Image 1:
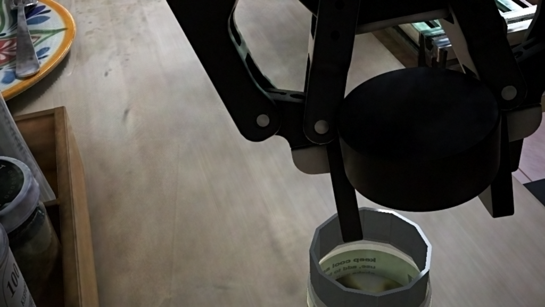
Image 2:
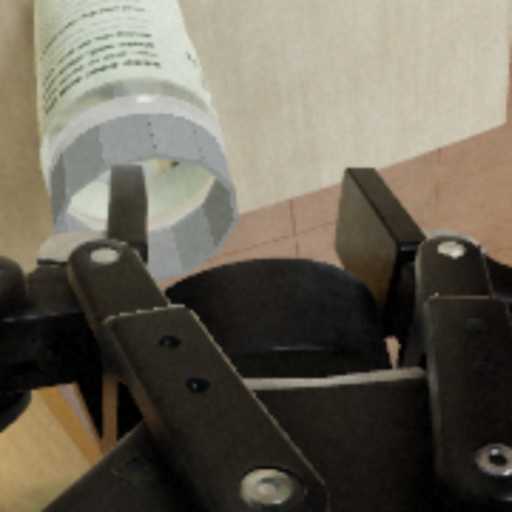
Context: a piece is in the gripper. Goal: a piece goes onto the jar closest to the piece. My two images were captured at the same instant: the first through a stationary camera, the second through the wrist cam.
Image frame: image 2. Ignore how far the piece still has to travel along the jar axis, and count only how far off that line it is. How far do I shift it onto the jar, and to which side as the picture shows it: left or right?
15.3 mm to the left
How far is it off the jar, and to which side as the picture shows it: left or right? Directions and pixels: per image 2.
15.3 mm to the right
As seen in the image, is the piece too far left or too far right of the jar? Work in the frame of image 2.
Too far right
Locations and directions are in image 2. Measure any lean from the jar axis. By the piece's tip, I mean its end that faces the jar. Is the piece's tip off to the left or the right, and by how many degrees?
The right, 8°
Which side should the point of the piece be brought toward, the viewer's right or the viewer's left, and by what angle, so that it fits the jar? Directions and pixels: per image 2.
The viewer's left, 8°
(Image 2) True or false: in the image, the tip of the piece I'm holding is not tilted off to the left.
True
